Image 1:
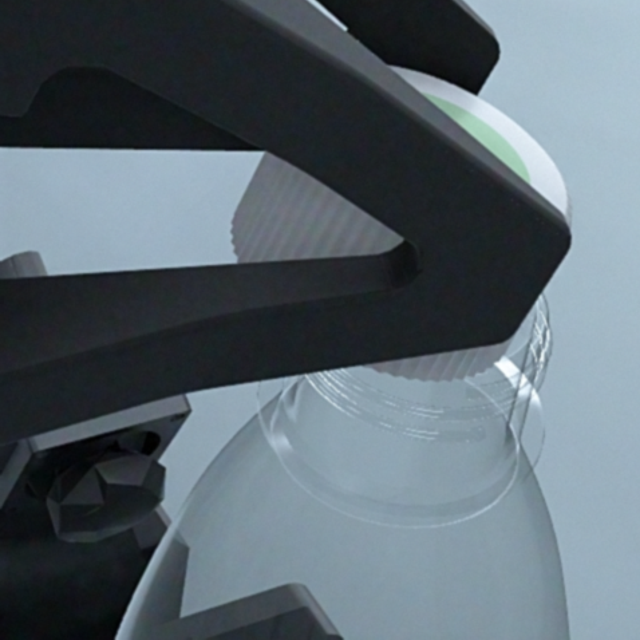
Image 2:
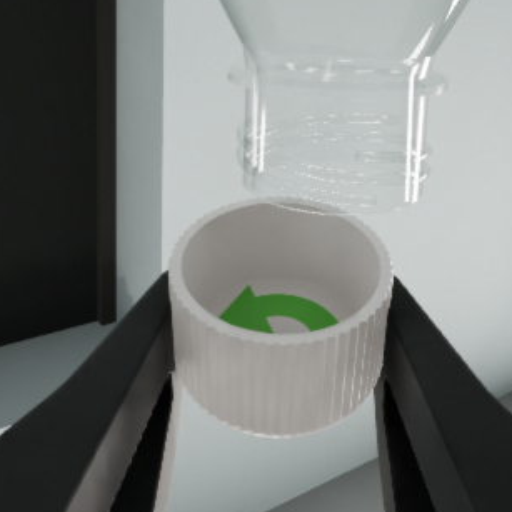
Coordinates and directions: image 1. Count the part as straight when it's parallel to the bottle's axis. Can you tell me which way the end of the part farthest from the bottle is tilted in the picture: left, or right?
Right
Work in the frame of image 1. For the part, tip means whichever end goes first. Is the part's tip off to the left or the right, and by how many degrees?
The left, 14°
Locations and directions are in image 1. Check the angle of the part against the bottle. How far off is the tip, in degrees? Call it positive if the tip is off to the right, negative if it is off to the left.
-14°
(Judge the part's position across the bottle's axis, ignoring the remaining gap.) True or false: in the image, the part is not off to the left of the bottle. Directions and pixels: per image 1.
False
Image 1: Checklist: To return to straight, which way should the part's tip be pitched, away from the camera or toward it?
The tip should be pitched 5° away from the camera.
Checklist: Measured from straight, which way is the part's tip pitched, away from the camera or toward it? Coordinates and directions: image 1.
The tip is pitched 5° toward the camera.
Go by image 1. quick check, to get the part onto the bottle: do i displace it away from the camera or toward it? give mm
away from the camera, 9.6 mm
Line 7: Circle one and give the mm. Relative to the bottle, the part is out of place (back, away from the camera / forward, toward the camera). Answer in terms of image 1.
Forward, toward the camera, 9.6 mm
